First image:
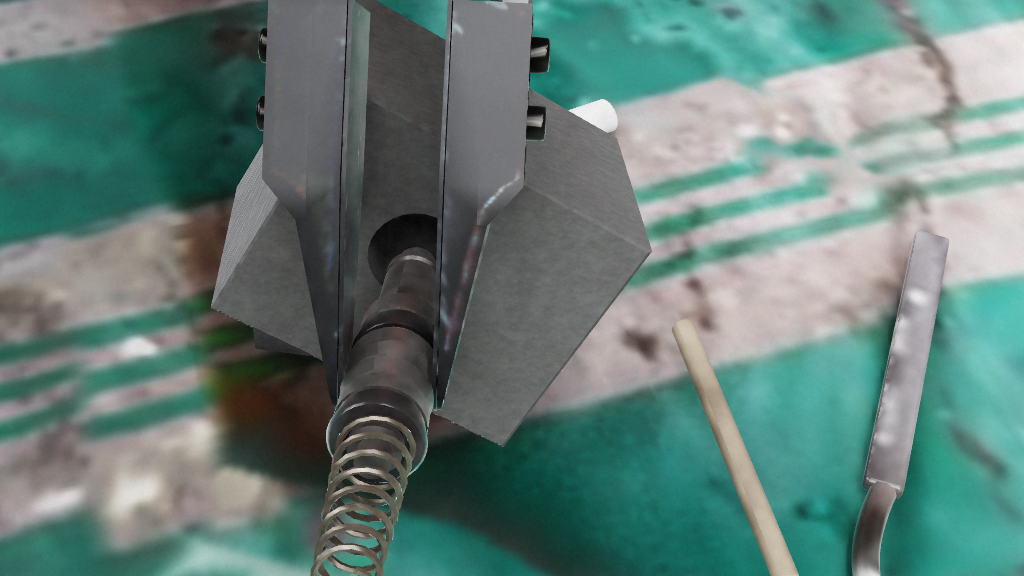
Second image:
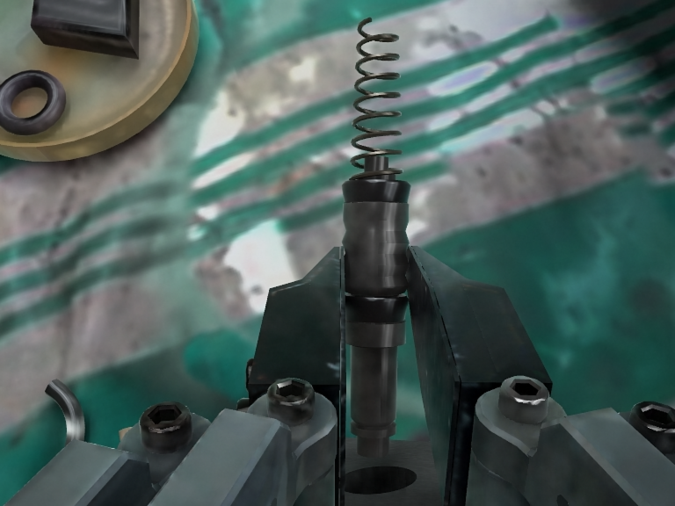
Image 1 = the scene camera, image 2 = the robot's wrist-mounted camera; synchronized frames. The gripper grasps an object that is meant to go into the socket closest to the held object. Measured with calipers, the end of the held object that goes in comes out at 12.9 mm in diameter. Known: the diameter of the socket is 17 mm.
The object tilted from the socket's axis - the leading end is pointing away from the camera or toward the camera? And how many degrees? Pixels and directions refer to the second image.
away, 2 degrees
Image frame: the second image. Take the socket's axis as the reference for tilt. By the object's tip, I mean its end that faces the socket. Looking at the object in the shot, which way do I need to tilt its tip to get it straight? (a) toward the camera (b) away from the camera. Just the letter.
a
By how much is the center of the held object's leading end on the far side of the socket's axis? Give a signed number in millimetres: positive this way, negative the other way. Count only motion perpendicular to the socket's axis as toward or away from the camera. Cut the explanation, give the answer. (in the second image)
-1.7
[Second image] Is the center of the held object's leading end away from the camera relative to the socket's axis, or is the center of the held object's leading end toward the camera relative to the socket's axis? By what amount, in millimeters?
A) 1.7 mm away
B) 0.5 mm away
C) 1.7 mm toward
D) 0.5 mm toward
C
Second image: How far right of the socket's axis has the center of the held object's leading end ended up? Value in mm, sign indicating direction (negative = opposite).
-0.1
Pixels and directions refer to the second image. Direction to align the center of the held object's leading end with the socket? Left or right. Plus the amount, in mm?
right, 0.1 mm
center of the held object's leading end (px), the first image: (417, 264)
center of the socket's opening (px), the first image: (415, 256)
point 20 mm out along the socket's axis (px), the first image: (416, 314)
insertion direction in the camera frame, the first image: [-0.07, -0.50, 0.86]
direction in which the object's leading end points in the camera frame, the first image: [0.04, -0.46, 0.89]
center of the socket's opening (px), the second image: (376, 479)
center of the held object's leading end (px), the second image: (372, 452)
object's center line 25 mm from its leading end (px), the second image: (374, 332)
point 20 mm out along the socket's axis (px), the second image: (366, 384)
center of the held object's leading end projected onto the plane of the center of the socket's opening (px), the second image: (375, 482)
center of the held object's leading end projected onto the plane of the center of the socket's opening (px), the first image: (416, 247)
